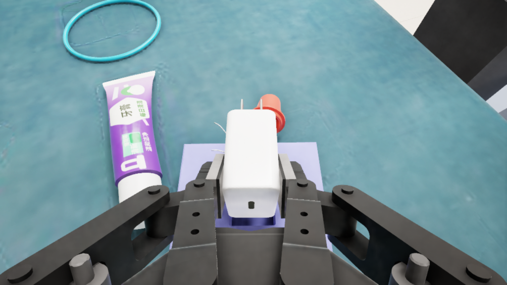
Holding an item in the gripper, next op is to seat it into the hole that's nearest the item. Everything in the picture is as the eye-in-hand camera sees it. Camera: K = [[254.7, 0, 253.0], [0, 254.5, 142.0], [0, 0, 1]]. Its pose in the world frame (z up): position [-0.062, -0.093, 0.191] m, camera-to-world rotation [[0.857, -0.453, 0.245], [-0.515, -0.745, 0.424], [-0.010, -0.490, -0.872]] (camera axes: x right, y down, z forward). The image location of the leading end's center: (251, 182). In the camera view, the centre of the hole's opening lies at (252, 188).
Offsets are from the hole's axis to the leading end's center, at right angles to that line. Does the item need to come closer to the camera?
Yes.

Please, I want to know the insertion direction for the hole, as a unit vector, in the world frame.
[0.00, 0.00, -1.00]

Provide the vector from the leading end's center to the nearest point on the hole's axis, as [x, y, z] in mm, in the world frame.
[-1.3, -2.3, 0.0]

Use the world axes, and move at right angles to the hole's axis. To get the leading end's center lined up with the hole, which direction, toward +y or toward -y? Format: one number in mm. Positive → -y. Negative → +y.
2

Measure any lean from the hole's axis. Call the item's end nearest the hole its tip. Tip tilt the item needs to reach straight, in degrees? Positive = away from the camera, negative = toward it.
+4°

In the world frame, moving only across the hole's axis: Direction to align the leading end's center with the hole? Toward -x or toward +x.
-x

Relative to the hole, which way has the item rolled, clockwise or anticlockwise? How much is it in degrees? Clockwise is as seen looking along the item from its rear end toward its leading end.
1° clockwise

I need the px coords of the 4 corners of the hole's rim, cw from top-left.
(231, 155), (272, 154), (275, 225), (228, 226)

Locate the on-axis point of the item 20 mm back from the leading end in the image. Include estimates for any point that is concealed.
(251, 169)

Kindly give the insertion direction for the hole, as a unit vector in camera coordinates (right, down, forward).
[0.01, 0.49, 0.87]

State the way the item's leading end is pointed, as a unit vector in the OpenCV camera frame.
[0.00, 0.55, 0.84]

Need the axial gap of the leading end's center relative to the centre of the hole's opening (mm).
4

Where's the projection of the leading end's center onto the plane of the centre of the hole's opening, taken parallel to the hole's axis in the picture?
(251, 184)
